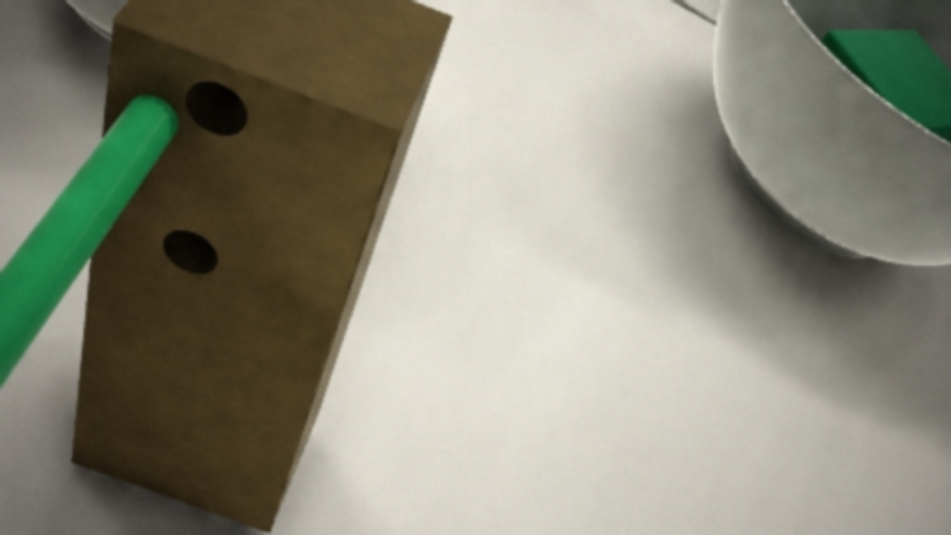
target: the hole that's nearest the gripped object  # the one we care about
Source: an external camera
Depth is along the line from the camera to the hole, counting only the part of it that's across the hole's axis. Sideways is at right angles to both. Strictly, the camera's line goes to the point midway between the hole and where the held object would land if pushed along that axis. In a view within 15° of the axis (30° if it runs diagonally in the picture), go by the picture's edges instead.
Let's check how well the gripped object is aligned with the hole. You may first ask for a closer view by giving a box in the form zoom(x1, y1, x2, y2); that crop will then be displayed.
zoom(50, 0, 310, 260)
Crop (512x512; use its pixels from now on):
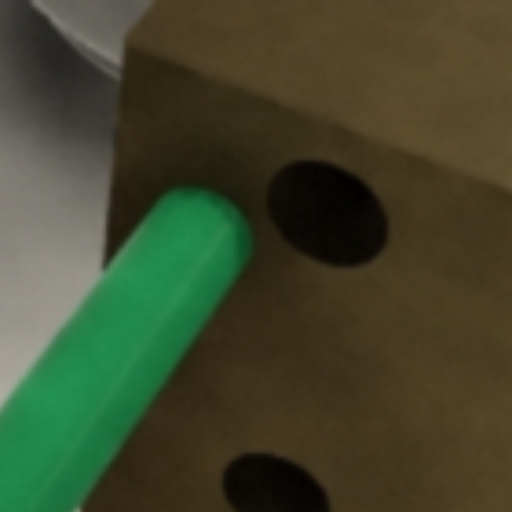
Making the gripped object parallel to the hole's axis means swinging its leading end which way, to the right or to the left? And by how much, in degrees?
1 deg right
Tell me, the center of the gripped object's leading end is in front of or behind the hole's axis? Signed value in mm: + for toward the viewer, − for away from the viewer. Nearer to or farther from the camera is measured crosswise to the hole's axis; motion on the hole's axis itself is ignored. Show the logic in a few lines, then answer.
Leading end at (202, 232), hole at (327, 214)
Gap along the axis ≈ 3.4 mm
Pushed straight in, it lands at (219, 209)
Its miss has a component of 56.4 px away from the viewer
Scale that way ≈ 9.48 px/mm
Offset = 56.4 / 9.48 = 5.9 mm
Answer: -5.9
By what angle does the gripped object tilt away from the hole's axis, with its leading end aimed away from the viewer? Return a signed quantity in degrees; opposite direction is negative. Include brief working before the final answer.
If it were straight, the gripped object would be seen about 44° from end-on
It's seen about 38° from end-on
Its back end leans 44 - 38 = 6° toward the viewer, so its leading end points away from the viewer
Answer: 6
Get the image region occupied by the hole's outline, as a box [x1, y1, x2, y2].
[266, 160, 388, 267]
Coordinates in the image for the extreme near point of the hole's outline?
(356, 175)
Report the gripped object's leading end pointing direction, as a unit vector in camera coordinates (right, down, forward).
[0.13, -0.60, 0.79]
